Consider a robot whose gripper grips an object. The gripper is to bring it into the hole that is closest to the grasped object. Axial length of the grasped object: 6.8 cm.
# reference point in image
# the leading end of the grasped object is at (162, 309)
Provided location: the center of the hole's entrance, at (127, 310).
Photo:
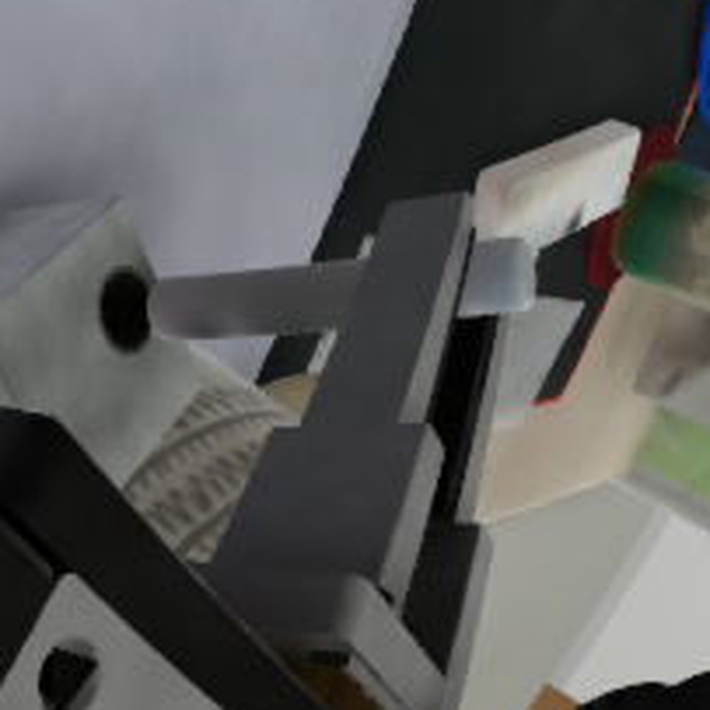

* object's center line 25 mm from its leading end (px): (283, 300)
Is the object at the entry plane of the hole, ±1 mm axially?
no
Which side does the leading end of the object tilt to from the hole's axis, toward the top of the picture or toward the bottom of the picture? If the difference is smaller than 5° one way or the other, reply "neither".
neither
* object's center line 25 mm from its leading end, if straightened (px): (282, 299)
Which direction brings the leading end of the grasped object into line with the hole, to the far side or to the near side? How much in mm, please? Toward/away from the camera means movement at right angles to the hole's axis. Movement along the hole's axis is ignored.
near side, 4 mm
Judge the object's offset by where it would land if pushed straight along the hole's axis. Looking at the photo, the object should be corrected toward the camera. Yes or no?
Yes
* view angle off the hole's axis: 51°
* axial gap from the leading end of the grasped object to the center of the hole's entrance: 5 mm
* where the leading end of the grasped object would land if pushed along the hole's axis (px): (140, 311)
